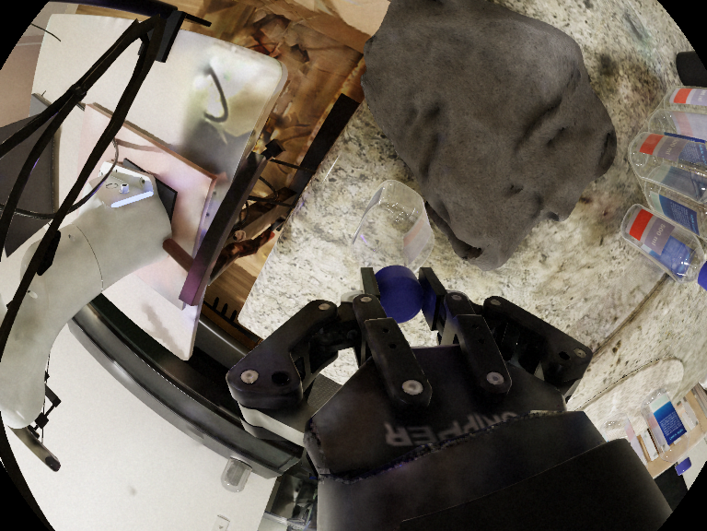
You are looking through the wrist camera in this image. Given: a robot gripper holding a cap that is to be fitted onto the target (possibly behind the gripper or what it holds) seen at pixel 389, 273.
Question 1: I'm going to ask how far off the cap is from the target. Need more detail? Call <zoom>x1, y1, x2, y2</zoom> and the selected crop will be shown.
<zoom>340, 250, 440, 350</zoom>
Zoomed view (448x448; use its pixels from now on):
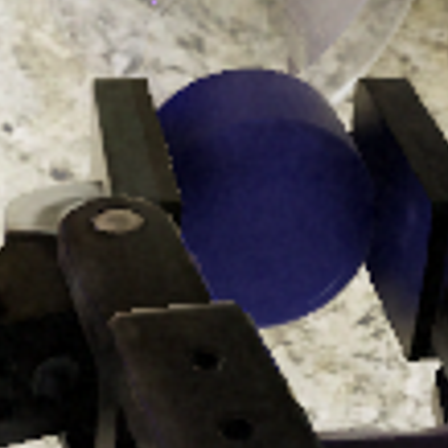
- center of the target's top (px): [221, 103]
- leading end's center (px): [240, 170]
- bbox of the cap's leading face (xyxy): [129, 66, 348, 266]
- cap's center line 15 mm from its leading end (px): [260, 222]
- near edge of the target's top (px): [228, 25]
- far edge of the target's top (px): [214, 177]
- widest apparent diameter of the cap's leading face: 223 px
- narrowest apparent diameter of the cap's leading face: 195 px
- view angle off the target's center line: 29°
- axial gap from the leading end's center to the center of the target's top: 14 mm
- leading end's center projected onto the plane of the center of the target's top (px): [244, 121]
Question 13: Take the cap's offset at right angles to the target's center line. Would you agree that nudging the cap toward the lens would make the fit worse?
No
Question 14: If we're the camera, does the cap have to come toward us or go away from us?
toward us
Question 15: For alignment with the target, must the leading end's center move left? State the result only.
yes
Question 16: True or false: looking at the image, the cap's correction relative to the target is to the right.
False
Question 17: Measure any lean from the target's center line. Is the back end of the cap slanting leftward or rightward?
It slants rightward.
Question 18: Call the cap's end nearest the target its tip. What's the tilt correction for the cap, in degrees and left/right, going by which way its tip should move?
12° right
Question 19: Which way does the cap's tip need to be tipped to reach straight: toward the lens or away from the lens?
Toward the lens, by 5°.
